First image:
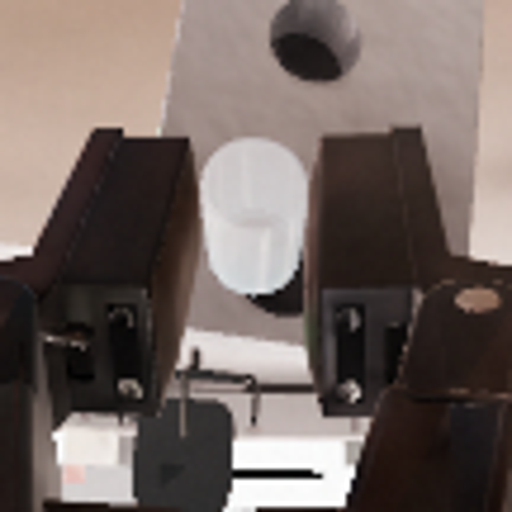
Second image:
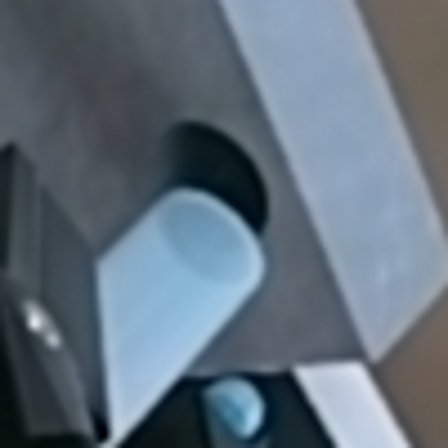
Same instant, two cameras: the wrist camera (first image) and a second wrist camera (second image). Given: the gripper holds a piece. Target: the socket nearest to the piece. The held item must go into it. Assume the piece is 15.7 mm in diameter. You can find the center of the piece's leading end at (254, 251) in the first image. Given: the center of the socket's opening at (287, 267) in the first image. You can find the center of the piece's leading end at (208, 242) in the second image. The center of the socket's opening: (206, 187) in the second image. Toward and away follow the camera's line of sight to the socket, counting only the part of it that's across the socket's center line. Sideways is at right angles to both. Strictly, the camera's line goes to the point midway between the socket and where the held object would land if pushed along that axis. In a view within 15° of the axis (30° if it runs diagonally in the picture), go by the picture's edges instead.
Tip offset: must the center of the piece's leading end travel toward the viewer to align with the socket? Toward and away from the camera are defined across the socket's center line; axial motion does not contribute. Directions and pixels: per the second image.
yes
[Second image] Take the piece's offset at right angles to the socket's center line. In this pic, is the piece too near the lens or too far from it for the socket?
Too far
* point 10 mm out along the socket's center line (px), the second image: (159, 226)
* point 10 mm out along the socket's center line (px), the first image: (297, 256)
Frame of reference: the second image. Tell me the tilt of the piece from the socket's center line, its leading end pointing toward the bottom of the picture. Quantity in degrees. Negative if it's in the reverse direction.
-5
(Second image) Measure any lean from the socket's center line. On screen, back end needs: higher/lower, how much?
Higher, 5°
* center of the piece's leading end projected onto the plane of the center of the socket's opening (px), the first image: (252, 253)
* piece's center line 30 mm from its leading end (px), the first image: (254, 189)
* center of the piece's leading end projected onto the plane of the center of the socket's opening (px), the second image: (217, 234)
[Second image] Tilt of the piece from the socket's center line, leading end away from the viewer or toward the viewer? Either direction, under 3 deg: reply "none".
toward
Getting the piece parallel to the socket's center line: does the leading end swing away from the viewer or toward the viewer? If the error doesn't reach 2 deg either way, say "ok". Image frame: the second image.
away
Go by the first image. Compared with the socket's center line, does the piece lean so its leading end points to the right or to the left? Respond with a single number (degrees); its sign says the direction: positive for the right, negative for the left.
7
